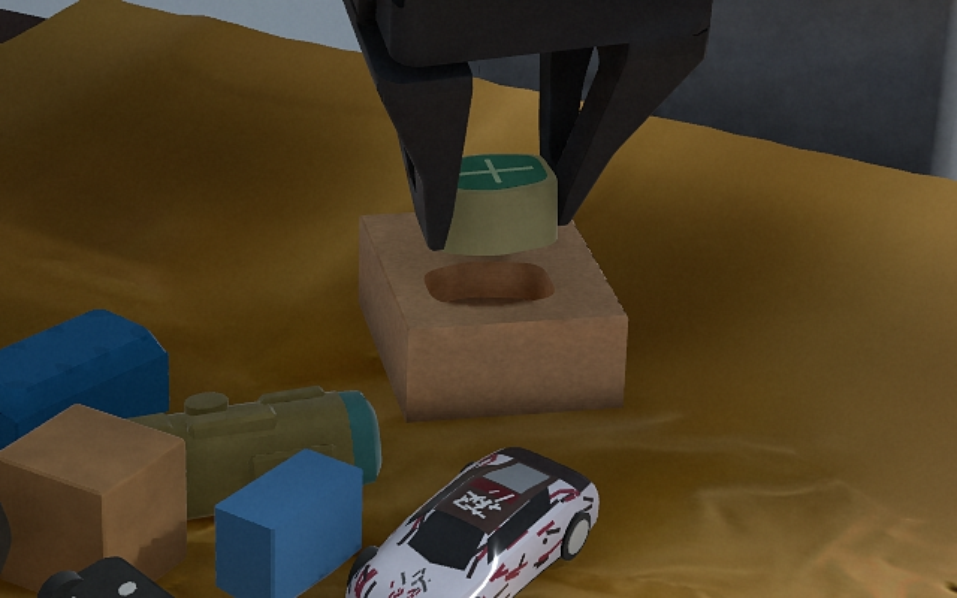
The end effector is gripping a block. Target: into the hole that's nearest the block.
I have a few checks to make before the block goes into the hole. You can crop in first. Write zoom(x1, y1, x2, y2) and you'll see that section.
zoom(400, 170, 620, 390)
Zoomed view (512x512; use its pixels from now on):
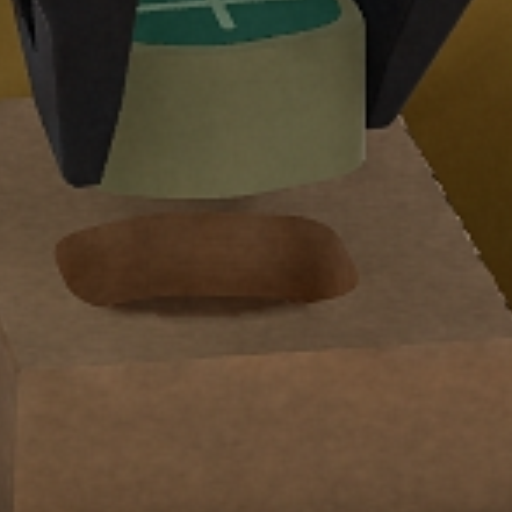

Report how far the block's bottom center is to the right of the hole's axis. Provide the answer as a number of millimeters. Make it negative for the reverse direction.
0

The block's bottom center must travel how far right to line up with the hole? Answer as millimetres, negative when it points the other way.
0

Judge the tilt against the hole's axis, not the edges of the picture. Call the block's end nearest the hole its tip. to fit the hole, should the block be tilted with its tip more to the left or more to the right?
left

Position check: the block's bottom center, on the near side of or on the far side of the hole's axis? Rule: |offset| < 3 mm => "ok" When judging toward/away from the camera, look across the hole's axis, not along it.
near side

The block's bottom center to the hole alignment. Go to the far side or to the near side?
far side

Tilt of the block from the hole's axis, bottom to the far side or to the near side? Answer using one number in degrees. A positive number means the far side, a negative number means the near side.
0
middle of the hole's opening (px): (205, 263)
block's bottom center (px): (212, 147)
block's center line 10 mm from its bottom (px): (211, 58)
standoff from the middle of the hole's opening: 15 mm
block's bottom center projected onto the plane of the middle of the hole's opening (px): (207, 279)
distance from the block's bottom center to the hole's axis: 4 mm
